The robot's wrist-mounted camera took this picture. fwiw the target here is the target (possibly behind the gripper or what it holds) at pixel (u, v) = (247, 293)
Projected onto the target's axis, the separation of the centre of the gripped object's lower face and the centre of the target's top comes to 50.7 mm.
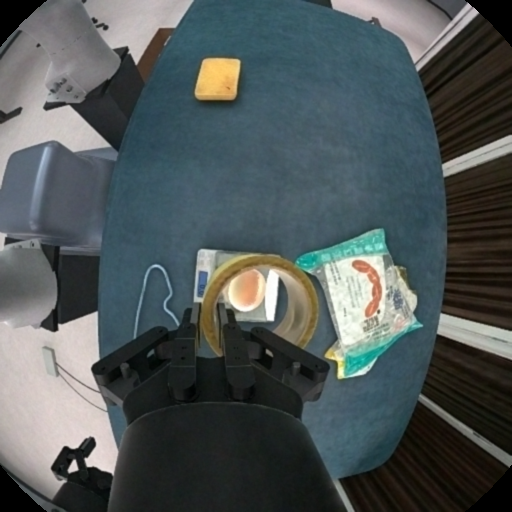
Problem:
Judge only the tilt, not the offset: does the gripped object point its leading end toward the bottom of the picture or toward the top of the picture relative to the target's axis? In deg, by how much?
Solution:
Up, 2°
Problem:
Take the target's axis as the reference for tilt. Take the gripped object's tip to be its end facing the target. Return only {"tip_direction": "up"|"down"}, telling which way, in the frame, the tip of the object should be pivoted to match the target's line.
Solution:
{"tip_direction": "down"}
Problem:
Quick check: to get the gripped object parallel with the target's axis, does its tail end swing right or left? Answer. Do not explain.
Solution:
Left
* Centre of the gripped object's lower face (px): [251, 303]
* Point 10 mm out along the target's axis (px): [248, 294]
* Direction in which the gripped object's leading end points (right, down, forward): [-0.21, -0.02, 0.98]
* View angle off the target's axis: 9°
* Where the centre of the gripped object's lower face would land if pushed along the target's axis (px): [248, 295]
